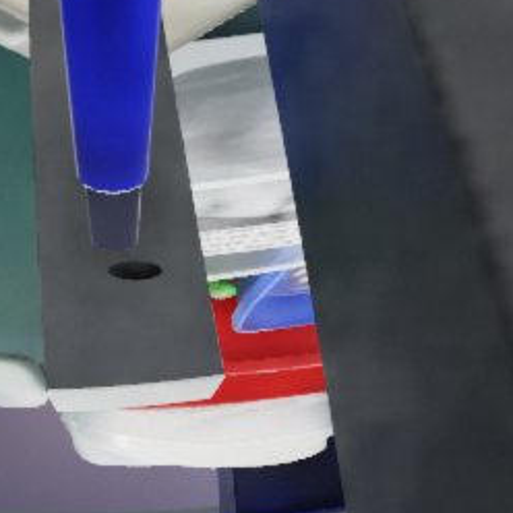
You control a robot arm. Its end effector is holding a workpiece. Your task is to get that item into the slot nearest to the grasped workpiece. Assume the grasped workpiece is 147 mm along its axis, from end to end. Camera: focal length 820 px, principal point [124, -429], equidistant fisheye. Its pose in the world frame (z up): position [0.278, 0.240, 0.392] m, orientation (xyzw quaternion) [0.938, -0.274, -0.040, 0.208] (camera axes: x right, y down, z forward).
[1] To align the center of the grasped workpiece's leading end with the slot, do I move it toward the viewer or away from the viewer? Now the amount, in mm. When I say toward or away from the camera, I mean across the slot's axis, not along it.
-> Toward, 0.5 mm
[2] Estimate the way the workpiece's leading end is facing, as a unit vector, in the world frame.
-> [-0.52, -0.82, 0.24]
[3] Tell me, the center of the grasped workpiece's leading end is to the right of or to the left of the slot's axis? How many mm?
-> Left, 3.3 mm
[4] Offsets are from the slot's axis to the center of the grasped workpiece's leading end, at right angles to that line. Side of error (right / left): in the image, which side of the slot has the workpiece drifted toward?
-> Left
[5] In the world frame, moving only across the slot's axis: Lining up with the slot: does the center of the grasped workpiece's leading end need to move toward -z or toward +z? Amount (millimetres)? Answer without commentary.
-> +z, 0.6 mm
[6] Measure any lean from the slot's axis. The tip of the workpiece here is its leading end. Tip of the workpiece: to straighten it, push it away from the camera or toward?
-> Away
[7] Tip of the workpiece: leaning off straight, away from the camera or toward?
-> Toward
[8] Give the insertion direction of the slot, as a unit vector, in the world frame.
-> [-0.53, -0.85, 0.00]
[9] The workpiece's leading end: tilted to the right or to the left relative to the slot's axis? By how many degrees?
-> 0°
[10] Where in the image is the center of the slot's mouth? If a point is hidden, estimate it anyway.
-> [135, 270]
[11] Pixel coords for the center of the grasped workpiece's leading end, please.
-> [114, 249]
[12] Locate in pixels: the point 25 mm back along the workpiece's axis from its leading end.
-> [112, 158]
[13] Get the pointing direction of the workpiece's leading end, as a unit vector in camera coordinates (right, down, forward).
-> [0.00, 0.98, 0.18]
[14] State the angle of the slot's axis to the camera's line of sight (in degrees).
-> 17°
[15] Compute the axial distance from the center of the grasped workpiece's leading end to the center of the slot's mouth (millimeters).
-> 10.7 mm
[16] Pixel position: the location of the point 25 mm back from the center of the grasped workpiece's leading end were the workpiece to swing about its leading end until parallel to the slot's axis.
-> [112, 195]
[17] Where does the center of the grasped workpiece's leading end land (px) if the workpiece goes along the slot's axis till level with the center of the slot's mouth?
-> [114, 268]
